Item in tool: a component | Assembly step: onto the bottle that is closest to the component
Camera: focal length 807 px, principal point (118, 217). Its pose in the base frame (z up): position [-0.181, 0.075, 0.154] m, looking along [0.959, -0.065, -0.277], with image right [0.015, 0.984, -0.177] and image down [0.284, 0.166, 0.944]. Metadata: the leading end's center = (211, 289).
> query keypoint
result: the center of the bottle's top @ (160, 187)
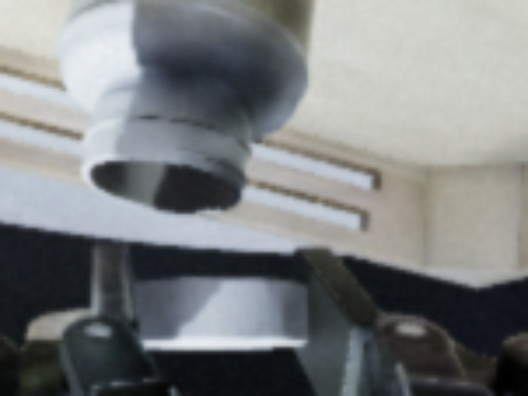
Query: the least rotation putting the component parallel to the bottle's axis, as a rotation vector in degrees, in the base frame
[10, -5, 0]
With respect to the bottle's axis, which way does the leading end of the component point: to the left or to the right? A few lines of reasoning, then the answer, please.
Leading end at (211, 289)
10 mm back along its center line: (212, 337)
If it were straight, that would be at (204, 336)
The difference has a component of 8.4 px to the right
At about 4.86 px/mm, that's 8.4 / 4.86 = 1.7 mm
Its tail end leans asin(1.7 / 10) = 10° that way, so its leading end points to the left
Answer: Left
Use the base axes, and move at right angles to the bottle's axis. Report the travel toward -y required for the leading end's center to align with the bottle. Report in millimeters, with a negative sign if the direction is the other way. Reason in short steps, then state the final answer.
Move to the right ≈ -14.1 mm, along [-0.02, 1.00, 0.00]
Move further from the camera ≈ -2.9 mm, along [1.00, 0.02, 0.00]
y: -14.1 × 1.0 + -2.9 × 0.02 = -14.2 mm
Answer: 14.2
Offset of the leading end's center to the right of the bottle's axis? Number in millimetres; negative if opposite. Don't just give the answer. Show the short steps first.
Leading end at (211, 289), bottle at (160, 187)
Gap along the axis ≈ 19.5 mm
Pushed straight on, it lands at (224, 202)
Its miss has a component of 65.4 px to the right
Scale that way ≈ 4.65 px/mm
Offset = 65.4 / 4.65 = 14.1 mm
Answer: 14.1
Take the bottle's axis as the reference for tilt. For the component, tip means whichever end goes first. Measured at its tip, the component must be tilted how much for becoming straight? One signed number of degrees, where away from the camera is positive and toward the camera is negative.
+5°
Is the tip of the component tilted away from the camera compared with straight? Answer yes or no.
no
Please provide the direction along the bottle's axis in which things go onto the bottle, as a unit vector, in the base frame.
[0.00, 0.00, -1.00]
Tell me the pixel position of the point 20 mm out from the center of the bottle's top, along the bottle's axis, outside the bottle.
(144, 277)
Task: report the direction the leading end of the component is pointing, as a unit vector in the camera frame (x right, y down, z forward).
[0.00, -0.98, 0.20]
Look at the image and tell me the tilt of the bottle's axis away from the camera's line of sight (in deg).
71°
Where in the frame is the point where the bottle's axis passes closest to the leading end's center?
(145, 275)
